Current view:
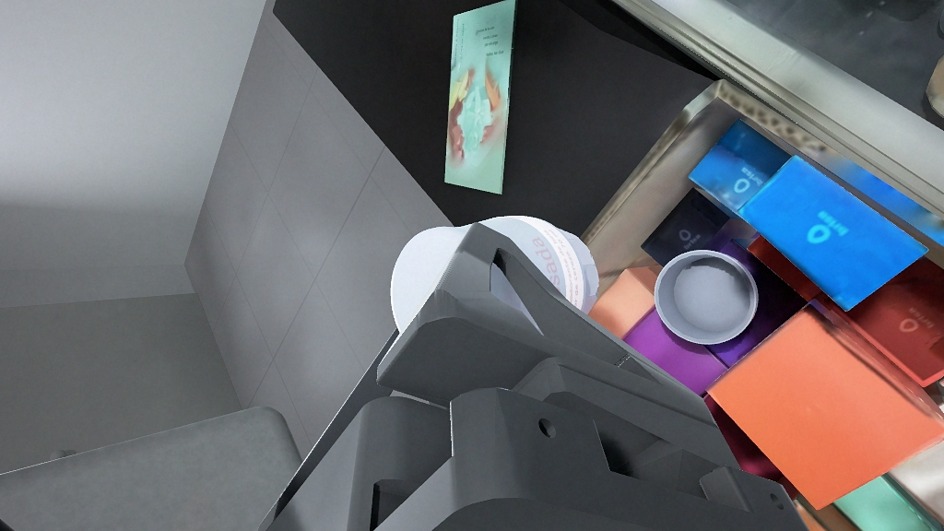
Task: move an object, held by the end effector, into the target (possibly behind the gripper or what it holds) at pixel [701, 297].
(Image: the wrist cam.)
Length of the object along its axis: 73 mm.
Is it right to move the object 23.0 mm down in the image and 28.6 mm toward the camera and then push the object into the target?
Yes. It's already straight, so go ahead.
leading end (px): (549, 279)
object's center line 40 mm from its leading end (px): (495, 289)
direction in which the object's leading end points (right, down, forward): [0.63, -0.06, 0.78]
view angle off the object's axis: 30 degrees
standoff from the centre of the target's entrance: 107.6 mm
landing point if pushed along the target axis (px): (643, 268)
